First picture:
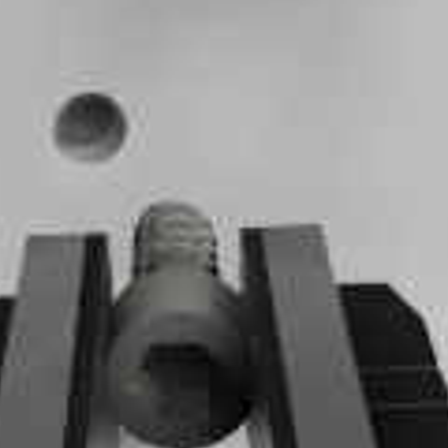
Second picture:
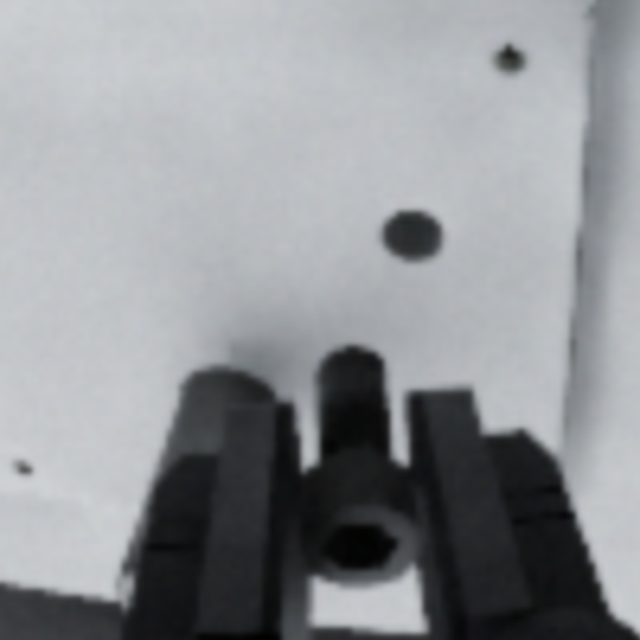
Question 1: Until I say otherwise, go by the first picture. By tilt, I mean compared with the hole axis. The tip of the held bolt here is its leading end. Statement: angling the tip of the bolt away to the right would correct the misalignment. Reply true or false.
false

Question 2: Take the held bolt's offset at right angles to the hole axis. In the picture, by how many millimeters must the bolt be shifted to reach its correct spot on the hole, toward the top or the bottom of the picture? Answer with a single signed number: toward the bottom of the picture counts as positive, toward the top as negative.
-4 mm

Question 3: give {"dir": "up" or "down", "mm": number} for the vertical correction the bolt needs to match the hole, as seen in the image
{"dir": "up", "mm": 4}

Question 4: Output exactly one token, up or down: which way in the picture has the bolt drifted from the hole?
down

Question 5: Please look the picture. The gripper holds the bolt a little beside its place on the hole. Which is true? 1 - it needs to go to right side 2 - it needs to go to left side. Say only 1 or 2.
2

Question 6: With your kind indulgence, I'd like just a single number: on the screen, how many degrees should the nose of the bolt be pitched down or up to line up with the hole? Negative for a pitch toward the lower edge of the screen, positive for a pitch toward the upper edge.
-6°
